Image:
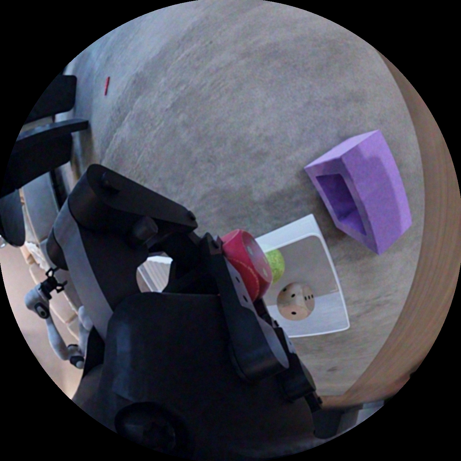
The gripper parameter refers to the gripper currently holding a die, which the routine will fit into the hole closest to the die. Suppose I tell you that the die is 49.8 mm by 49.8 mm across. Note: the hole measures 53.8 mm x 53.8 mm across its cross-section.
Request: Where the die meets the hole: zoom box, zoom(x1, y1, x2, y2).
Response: zoom(210, 80, 430, 300)
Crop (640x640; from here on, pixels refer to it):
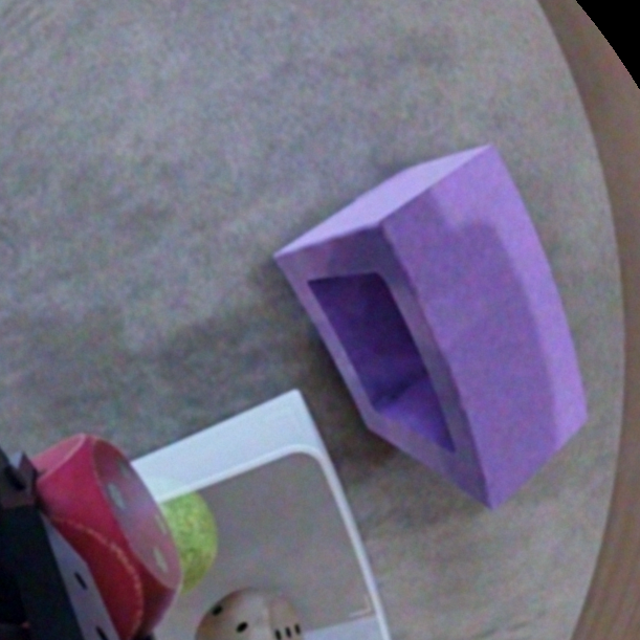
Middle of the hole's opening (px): (378, 356)
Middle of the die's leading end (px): (141, 511)
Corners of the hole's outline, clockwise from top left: (304, 280), (380, 271), (457, 456), (373, 410)
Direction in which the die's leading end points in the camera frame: [0.80, -0.51, -0.32]
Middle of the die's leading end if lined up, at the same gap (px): (152, 505)
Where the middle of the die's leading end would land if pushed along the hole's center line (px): (394, 343)
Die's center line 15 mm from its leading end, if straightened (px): (95, 538)
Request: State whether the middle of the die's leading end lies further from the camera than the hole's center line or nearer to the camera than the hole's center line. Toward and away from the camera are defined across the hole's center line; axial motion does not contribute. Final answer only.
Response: Nearer
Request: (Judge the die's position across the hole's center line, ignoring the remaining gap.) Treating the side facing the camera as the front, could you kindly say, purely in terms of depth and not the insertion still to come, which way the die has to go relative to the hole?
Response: Toward the back
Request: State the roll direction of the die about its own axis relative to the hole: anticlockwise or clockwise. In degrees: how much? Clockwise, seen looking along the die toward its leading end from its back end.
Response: Anticlockwise, 1°
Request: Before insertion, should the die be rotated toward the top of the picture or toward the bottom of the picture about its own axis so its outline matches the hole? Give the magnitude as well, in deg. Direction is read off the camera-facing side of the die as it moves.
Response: Down, 1°
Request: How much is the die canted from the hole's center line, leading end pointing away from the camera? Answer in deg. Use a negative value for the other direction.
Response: -1
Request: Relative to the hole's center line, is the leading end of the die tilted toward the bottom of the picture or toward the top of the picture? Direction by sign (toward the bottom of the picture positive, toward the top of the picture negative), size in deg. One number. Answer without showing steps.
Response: 2
